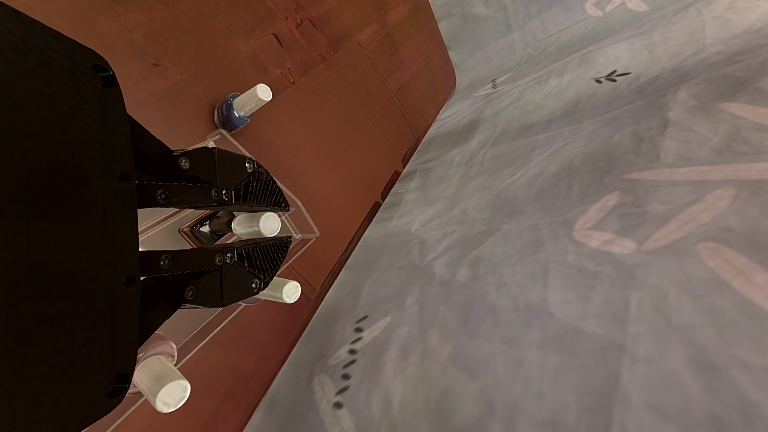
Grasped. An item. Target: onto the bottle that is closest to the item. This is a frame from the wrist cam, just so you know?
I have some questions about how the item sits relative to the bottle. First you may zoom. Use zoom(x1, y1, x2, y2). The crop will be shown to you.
zoom(180, 180, 280, 280)
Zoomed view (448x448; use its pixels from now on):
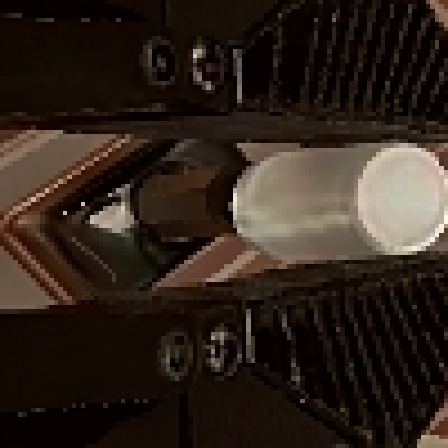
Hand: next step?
Tilt the item's tail end 5° toward the camera, pivoting on its leading end. Shift the item 0.19 cm up in the image and 0.35 cm away from the camera. Then push it straight on.
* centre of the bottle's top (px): [243, 198]
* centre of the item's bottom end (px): [286, 206]
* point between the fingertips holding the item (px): [417, 198]
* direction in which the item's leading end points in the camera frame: [-0.83, 0.06, 0.56]
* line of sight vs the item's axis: 29°
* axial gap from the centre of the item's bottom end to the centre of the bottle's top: 2.28 cm
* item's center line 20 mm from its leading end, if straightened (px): [350, 201]
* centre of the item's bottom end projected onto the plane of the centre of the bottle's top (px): [222, 212]
